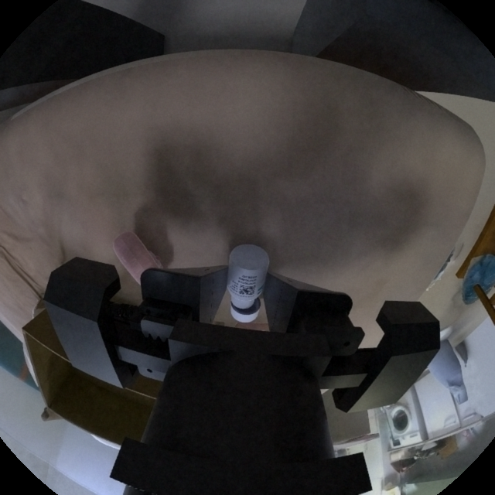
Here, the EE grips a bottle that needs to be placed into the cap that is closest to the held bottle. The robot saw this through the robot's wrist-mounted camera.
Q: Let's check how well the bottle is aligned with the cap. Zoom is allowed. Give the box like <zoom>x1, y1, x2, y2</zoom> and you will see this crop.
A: <zoom>200, 230, 300, 330</zoom>
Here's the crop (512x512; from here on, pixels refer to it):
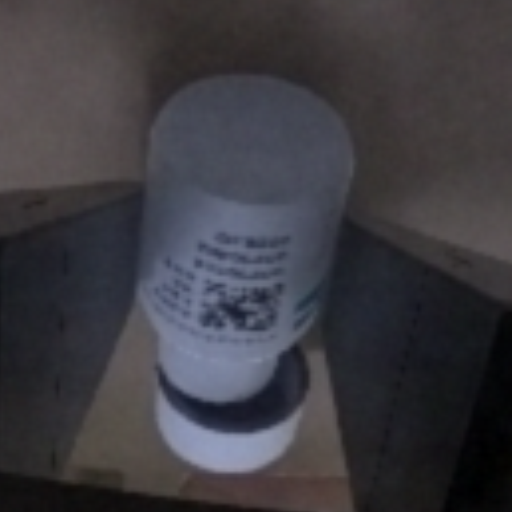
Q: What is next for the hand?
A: Shift the bottle 3 mm right and 2 mm toward the camera. Then slide it straight in.
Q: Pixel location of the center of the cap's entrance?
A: (233, 371)
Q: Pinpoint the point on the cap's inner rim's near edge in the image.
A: (226, 424)
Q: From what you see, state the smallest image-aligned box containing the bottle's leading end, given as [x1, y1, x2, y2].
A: [158, 309, 276, 402]
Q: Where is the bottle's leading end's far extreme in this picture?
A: (224, 309)
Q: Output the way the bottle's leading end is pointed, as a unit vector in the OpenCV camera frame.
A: [-0.12, 0.77, 0.63]
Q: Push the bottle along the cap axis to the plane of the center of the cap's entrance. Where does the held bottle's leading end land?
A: (217, 358)
